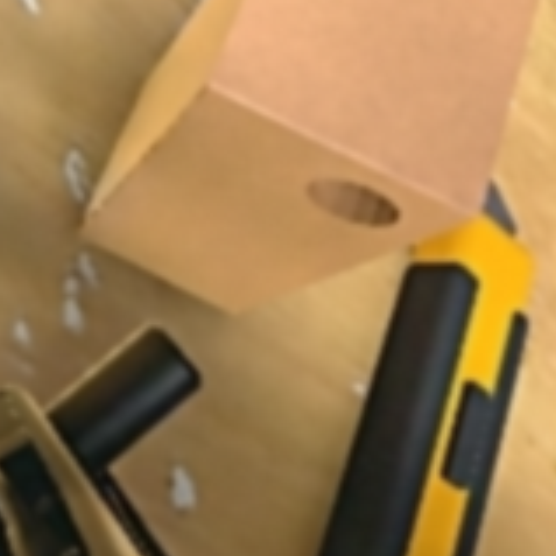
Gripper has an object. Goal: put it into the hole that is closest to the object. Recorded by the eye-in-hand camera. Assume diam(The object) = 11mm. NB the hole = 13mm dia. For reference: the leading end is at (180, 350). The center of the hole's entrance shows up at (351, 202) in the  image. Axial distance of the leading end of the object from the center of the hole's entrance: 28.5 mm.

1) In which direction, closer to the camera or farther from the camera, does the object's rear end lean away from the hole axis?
Farther
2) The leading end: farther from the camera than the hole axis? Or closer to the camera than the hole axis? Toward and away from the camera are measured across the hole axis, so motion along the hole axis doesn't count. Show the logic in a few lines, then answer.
Leading end at (180, 350), hole at (351, 202)
Gap along the axis ≈ 28.5 mm
Pushed straight in, it lands at (249, 175)
Its miss has a component of 9.2 px farther from the camera
Scale that way ≈ 2.88 px/mm
Offset = 9.2 / 2.88 = 3.2 mm
=> Farther
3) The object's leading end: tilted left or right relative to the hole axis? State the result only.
Right
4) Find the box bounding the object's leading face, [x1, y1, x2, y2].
[154, 319, 207, 382]
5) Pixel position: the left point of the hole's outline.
(305, 186)
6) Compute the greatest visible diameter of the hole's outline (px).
99 px
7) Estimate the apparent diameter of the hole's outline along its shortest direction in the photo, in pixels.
38 px
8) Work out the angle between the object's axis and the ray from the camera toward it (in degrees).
89 degrees
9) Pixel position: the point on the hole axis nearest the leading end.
(288, 391)
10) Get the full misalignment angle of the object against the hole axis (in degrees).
30 degrees
